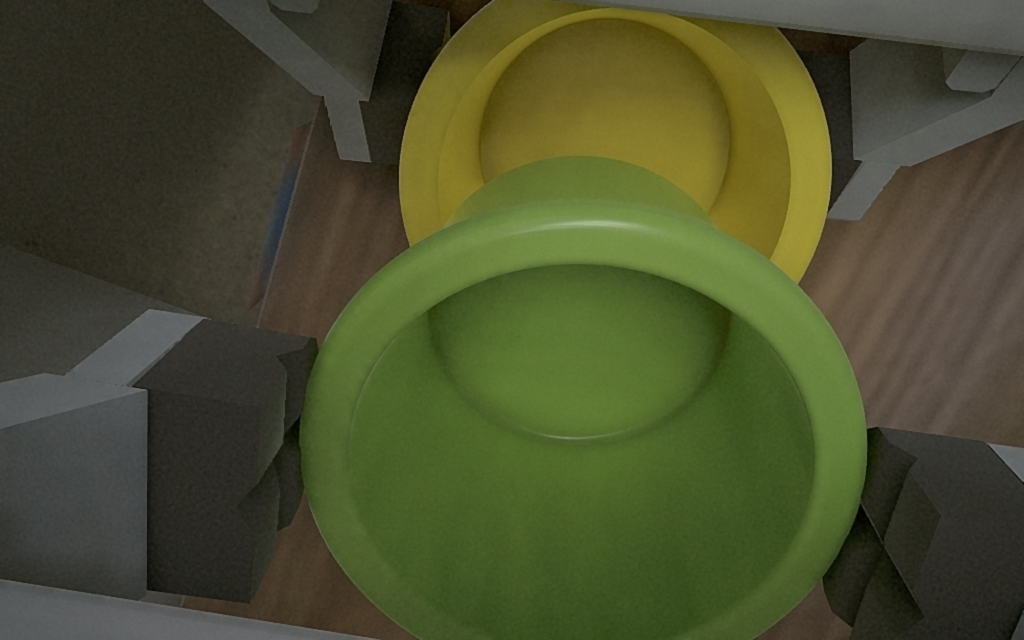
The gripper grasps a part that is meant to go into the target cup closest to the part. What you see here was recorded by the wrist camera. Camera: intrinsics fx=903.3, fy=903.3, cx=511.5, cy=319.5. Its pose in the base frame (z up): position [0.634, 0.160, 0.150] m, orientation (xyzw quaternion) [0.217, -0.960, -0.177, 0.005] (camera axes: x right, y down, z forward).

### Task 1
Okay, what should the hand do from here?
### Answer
Swing the part's tail end 5 degrees closer to the camera, pivoting on its leading end. Shift the part 5.3 mm right and 13.0 mm closer to the camera. Then slide it straight in.
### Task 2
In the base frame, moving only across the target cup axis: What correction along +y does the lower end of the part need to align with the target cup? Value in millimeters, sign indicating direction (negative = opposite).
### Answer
-13.9
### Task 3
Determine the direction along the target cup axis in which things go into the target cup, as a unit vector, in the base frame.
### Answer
[0.00, 0.00, -1.00]
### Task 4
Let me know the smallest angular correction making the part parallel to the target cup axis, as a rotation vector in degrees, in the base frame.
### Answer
[5, 2, 0]
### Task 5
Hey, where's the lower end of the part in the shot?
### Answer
(577, 308)
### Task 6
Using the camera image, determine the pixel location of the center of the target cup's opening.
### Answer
(612, 193)
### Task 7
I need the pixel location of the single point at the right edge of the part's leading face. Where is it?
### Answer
(737, 297)
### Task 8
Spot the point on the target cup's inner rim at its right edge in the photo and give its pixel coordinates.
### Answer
(792, 178)
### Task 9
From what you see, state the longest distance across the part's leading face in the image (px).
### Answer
316
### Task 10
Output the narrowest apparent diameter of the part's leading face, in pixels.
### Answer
286
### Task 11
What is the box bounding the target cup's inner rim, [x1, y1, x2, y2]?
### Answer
[437, 9, 791, 355]
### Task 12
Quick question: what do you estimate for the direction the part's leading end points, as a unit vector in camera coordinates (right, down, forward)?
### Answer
[0.07, -0.43, 0.90]
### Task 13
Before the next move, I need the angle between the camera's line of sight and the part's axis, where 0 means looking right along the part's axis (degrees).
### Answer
24
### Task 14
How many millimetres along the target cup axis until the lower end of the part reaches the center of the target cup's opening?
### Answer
Unclear when looking along the axis: probably 0 to 8 mm. A look from the side would help.
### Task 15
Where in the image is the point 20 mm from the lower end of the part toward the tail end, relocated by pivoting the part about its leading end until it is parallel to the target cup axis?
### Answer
(577, 371)
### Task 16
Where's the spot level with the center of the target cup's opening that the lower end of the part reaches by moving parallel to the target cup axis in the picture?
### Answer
(577, 294)
